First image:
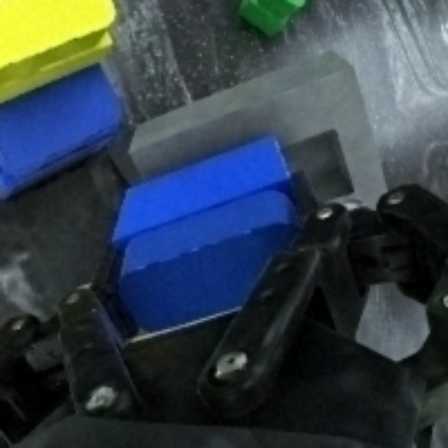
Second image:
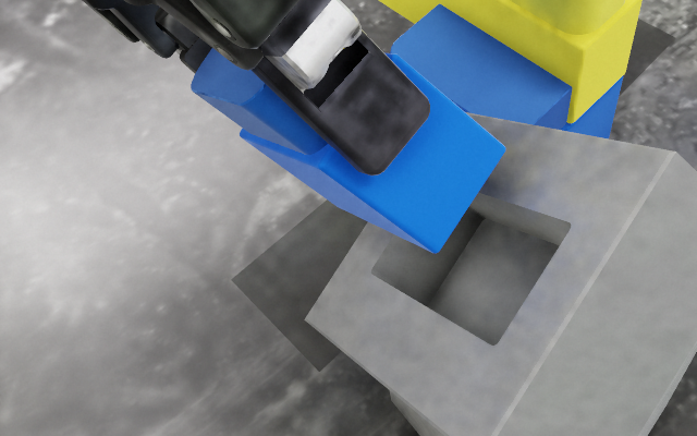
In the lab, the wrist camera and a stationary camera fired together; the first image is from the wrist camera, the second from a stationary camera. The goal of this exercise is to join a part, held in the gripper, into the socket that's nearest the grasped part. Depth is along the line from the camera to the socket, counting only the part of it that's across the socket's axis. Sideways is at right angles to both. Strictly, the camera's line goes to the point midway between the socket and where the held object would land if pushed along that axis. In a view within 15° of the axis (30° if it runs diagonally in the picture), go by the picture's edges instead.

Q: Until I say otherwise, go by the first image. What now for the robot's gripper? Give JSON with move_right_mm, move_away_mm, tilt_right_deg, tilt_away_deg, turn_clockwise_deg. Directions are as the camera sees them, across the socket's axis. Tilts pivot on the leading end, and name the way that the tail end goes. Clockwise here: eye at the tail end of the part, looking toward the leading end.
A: {"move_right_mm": 26.1, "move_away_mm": 6.7, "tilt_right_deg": 1, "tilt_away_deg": 1, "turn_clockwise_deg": 0}
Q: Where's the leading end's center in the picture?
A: x=212, y=196
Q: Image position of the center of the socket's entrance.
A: x=275, y=187
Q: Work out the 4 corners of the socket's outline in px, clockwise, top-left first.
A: x=190, y=182, x=335, y=127, x=354, y=192, x=218, y=242
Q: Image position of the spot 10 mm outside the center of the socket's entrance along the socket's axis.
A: x=278, y=198
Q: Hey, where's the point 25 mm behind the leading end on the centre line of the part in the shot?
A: x=213, y=227
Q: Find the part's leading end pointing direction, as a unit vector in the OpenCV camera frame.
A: [0.00, -0.43, 0.90]
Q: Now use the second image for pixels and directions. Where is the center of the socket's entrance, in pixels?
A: x=459, y=251
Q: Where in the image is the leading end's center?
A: x=412, y=180
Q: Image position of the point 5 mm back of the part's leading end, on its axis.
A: x=399, y=170
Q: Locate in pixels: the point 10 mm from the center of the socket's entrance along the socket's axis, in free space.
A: x=431, y=231
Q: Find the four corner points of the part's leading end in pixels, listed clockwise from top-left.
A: x=393, y=120, x=508, y=147, x=437, y=255, x=335, y=206
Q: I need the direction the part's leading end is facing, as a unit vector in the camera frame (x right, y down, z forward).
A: [0.73, 0.52, 0.44]
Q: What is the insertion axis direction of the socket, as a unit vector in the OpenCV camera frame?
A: [0.73, 0.51, 0.45]
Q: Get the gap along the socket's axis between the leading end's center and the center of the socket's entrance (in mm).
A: 8.7
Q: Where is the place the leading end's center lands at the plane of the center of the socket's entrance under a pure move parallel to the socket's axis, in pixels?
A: x=434, y=196
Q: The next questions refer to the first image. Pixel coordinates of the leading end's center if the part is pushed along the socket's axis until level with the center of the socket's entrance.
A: x=211, y=186
